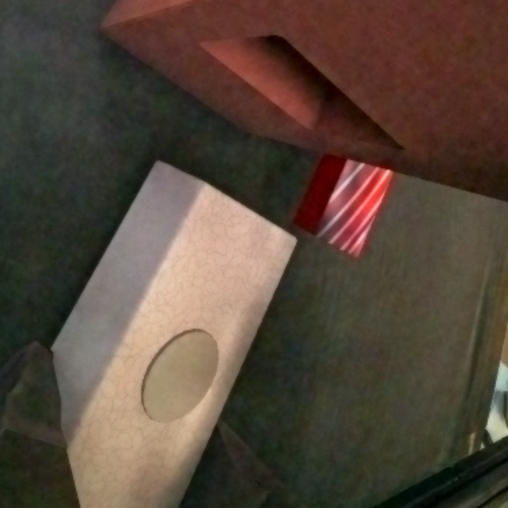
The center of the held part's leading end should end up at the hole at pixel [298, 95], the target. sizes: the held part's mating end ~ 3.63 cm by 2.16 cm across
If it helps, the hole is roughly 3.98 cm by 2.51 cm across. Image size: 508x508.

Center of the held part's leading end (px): x=228, y=198
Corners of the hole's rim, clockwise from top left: x=196, y=42, x=279, y=34, x=406, y=150, x=309, y=130
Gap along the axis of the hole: 25 mm
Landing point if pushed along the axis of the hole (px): x=271, y=112

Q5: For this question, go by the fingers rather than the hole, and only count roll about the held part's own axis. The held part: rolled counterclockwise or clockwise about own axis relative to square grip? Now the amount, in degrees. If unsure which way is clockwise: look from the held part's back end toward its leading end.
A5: Clockwise, 5.4°

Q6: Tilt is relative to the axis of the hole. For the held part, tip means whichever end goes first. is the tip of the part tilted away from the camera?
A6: yes

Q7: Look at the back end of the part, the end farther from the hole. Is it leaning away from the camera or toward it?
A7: Toward it

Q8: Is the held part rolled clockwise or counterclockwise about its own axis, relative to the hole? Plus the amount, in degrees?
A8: Clockwise, 4.1°

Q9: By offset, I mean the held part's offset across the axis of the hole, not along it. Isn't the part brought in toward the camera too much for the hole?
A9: No

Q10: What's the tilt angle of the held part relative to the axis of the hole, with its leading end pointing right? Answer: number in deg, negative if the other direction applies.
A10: -0.1
